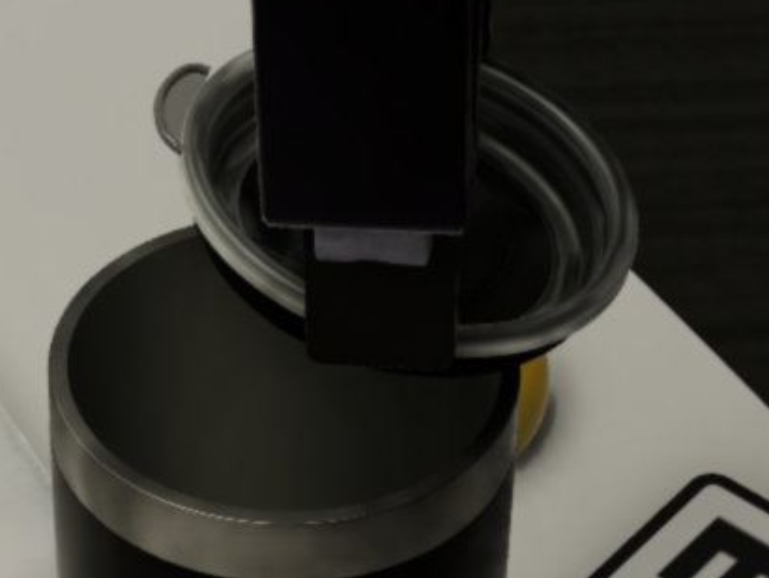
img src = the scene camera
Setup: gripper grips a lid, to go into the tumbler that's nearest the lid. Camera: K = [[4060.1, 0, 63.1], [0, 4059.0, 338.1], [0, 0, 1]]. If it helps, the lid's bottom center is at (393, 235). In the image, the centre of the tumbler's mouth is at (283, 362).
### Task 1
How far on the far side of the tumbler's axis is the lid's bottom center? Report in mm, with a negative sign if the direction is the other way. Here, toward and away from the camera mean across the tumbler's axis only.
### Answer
21.9

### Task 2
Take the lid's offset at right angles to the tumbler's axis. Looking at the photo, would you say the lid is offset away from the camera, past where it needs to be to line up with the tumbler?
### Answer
Yes

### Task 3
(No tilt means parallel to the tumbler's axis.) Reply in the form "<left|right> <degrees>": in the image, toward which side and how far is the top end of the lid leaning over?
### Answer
right 12

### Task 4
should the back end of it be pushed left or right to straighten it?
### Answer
left

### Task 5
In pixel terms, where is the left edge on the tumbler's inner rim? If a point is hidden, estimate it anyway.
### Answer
(66, 356)

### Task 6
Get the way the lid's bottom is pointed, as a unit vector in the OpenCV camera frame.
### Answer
[-0.18, 0.72, 0.67]

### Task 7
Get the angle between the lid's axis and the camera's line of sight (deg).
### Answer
50 deg

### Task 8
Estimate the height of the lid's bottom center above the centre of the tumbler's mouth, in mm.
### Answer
7.2 mm

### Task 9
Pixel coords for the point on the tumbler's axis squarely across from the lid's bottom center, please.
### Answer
(284, 326)

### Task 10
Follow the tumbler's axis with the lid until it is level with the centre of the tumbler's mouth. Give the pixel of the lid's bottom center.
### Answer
(392, 271)
